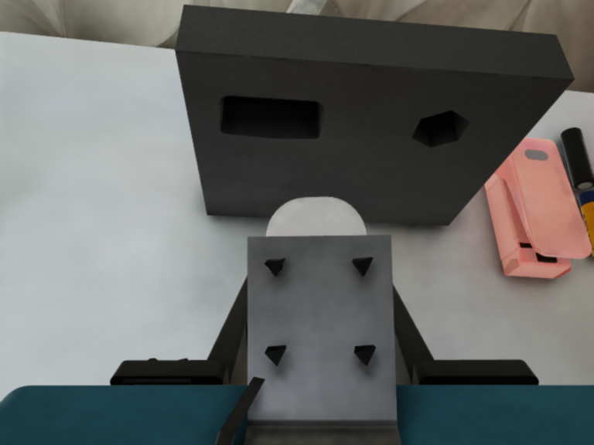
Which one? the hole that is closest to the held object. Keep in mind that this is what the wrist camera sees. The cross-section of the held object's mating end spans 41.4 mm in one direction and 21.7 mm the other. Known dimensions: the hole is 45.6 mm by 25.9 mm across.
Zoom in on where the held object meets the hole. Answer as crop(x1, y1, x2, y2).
crop(160, 0, 520, 360)
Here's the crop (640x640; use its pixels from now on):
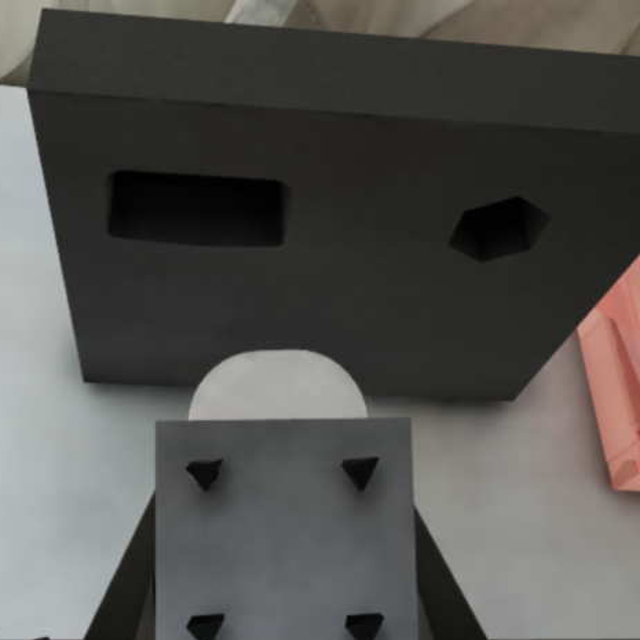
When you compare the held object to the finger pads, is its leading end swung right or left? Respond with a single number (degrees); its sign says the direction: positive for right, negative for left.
0
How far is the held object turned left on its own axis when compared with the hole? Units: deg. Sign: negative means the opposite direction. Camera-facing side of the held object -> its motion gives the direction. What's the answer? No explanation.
10
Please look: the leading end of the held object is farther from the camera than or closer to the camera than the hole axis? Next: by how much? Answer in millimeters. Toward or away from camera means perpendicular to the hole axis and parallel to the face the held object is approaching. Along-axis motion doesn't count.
farther, 14.3 mm
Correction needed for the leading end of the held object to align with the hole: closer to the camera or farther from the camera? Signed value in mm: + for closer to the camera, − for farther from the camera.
14.3
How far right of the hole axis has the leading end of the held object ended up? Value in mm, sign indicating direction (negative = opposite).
19.6
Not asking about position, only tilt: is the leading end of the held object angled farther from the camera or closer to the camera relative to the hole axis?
closer
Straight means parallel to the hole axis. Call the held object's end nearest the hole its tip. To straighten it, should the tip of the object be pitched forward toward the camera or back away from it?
The tip should be pitched back away from the camera.
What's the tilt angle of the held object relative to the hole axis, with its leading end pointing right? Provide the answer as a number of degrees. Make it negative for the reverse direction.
-1
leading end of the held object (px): (276,357)
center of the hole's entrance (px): (197,212)
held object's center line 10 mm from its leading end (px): (277,397)
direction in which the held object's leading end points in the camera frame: [-0.01, -0.98, 0.22]
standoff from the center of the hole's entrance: 33.2 mm
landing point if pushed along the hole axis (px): (273,250)
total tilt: 15°
